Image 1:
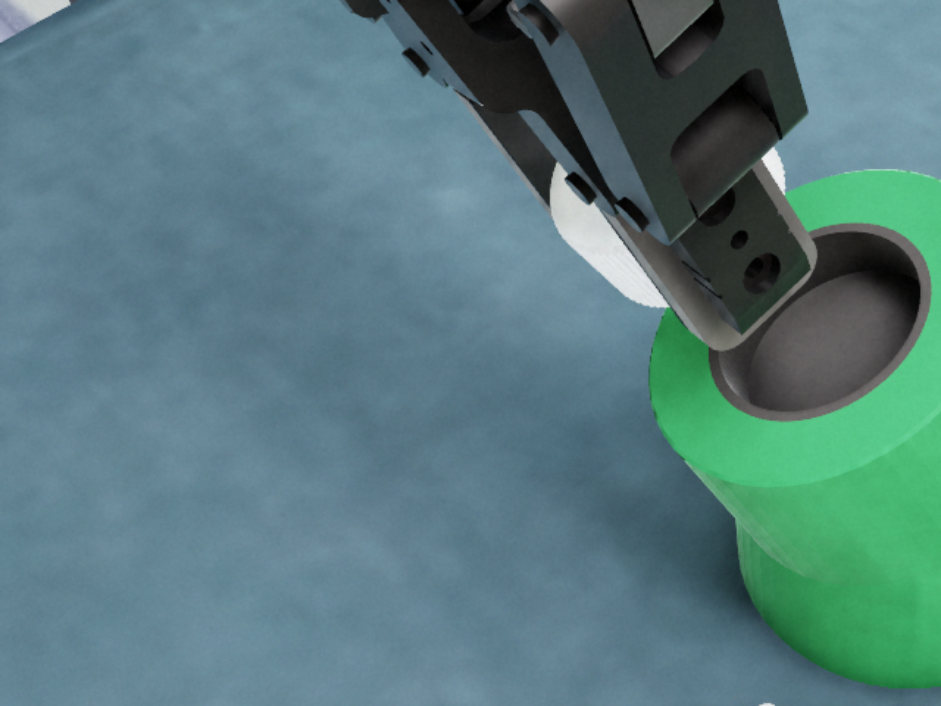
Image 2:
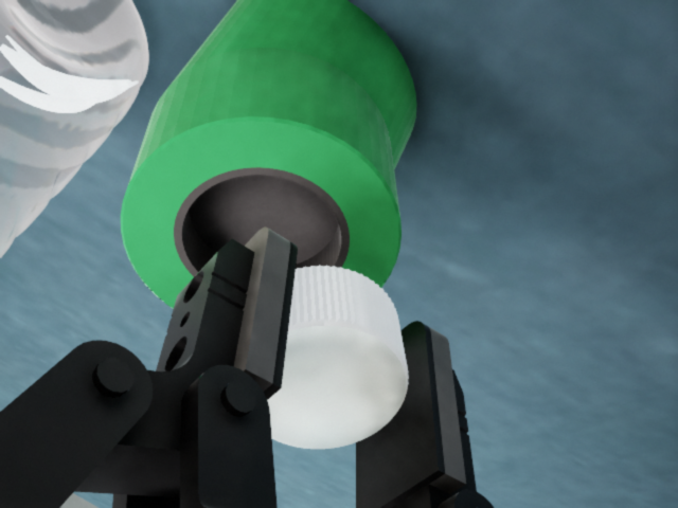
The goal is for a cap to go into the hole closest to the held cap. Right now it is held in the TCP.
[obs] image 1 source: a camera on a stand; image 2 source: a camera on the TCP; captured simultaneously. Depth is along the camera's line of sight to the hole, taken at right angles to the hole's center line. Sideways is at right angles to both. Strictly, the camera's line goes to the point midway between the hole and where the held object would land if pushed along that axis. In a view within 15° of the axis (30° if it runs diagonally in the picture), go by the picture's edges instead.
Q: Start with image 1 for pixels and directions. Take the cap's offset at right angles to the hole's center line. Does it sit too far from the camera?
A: Yes.
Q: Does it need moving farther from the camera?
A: No.
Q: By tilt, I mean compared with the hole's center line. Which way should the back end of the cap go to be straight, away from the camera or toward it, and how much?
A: Away from the camera, 3 degrees.
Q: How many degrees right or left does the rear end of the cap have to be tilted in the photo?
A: 6° right.
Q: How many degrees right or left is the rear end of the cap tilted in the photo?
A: 6° left.
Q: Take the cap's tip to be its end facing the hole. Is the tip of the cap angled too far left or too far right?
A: Too far right
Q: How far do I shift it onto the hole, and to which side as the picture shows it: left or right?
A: 5.6 mm to the right
